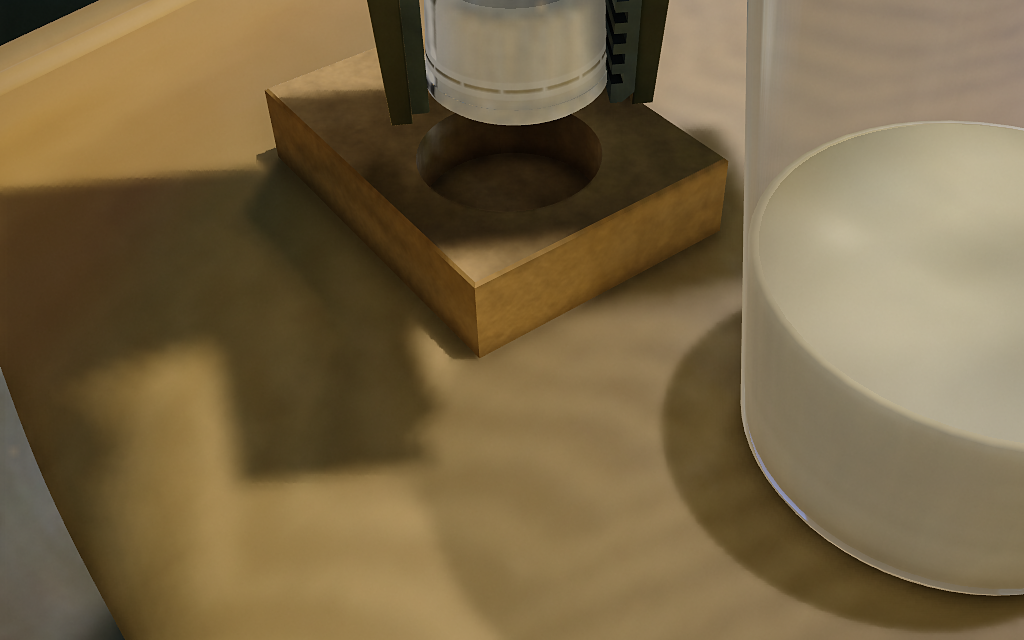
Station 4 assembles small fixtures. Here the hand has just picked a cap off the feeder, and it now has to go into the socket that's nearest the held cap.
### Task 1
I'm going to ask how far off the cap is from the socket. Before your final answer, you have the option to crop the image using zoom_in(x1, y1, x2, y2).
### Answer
zoom_in(300, 0, 680, 380)
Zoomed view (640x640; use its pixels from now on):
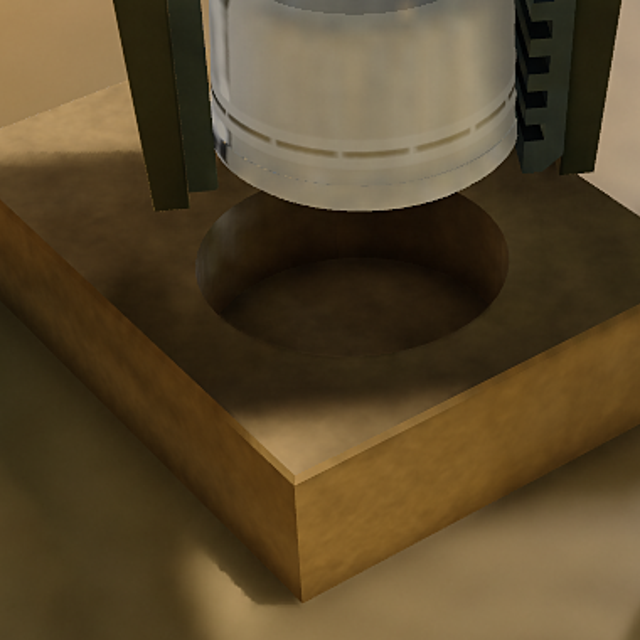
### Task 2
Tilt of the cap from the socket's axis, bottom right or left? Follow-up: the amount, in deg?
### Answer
0°
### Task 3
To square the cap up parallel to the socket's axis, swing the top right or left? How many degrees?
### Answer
0°
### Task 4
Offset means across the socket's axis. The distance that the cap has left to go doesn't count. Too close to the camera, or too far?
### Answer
Too far.
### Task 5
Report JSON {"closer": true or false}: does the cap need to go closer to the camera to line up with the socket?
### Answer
{"closer": true}
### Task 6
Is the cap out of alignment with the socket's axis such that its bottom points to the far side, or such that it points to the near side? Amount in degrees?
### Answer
0°
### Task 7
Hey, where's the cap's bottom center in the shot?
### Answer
[365, 128]
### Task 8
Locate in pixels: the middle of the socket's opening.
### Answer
[352, 258]
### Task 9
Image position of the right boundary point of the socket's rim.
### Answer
[509, 253]
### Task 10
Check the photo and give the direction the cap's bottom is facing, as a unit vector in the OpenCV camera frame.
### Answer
[0.02, 0.72, 0.69]
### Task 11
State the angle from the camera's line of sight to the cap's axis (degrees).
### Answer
58
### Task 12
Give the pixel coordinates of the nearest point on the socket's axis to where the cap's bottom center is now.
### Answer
[348, 161]
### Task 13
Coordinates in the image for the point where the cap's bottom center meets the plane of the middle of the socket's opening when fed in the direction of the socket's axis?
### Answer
[367, 225]
